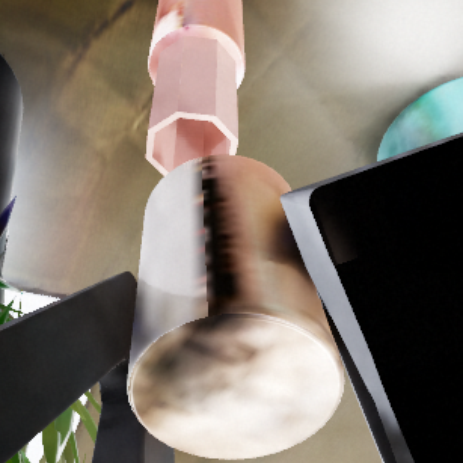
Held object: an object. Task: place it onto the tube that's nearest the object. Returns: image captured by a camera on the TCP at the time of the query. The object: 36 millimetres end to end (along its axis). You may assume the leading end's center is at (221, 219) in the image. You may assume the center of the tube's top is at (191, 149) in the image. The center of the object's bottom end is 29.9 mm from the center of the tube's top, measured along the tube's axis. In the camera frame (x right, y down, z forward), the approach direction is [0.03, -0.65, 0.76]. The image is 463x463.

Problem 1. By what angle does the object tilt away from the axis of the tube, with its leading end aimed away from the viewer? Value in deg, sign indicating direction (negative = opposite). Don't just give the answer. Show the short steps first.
If it were straight, the object would be seen about 46° from end-on
It's seen about 36° from end-on
Its back end leans 46 - 36 = 10° toward the viewer, so its leading end points away from the viewer
Answer: 10

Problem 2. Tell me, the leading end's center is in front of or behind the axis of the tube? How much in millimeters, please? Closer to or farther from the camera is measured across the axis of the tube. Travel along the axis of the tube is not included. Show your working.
Leading end at (221, 219), tube at (191, 149)
Gap along the axis ≈ 29.9 mm
Pushed straight on, it lands at (221, 114)
Its miss has a component of 36.4 px toward the viewer
Scale that way ≈ 3.72 px/mm
Offset = 36.4 / 3.72 = 9.8 mm
Answer: 9.8 mm in front

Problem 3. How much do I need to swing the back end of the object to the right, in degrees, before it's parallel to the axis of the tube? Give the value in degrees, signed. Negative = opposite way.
-2
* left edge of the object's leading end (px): (144, 218)
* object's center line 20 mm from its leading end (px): (228, 301)
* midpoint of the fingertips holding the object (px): (222, 272)
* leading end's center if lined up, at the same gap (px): (184, 255)
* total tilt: 11°
